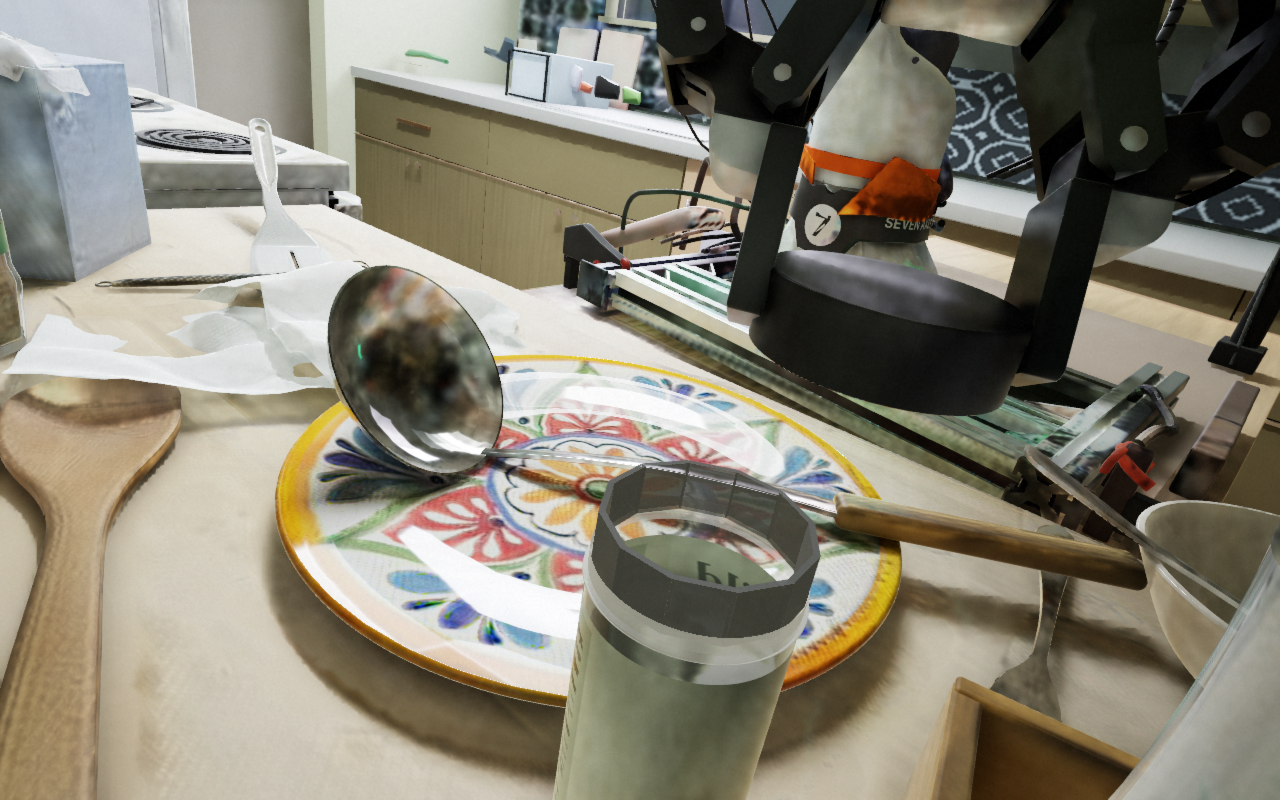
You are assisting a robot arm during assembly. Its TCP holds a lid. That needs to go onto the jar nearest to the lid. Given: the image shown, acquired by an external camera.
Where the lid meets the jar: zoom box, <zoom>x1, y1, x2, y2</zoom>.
<zoom>380, 0, 1100, 720</zoom>
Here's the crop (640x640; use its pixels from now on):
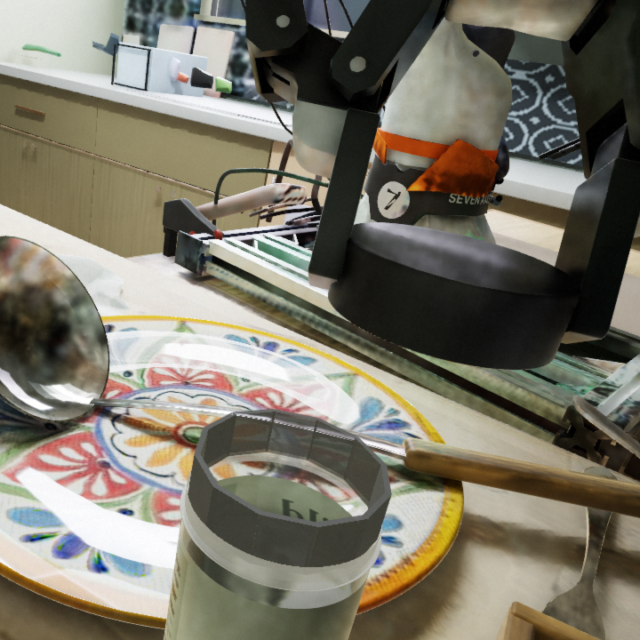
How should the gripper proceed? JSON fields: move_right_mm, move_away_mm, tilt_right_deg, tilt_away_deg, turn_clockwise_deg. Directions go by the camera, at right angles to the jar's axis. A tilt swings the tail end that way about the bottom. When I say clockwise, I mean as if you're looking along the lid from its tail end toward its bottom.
{"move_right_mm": -22.7, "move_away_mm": -22.8, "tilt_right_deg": -1, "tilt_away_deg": 0, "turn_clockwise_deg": 0}
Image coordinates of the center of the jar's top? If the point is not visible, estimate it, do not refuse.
[293, 459]
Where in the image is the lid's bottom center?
[436, 319]
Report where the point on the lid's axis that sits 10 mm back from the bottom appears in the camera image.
[450, 278]
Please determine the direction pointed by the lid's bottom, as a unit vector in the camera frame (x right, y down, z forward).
[-0.17, 0.89, 0.41]
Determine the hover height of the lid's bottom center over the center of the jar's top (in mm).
33
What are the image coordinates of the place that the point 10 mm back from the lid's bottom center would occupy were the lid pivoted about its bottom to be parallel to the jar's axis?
[449, 278]
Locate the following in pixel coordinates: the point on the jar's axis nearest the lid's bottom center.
[324, 325]
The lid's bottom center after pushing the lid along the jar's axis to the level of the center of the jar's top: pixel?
[398, 440]
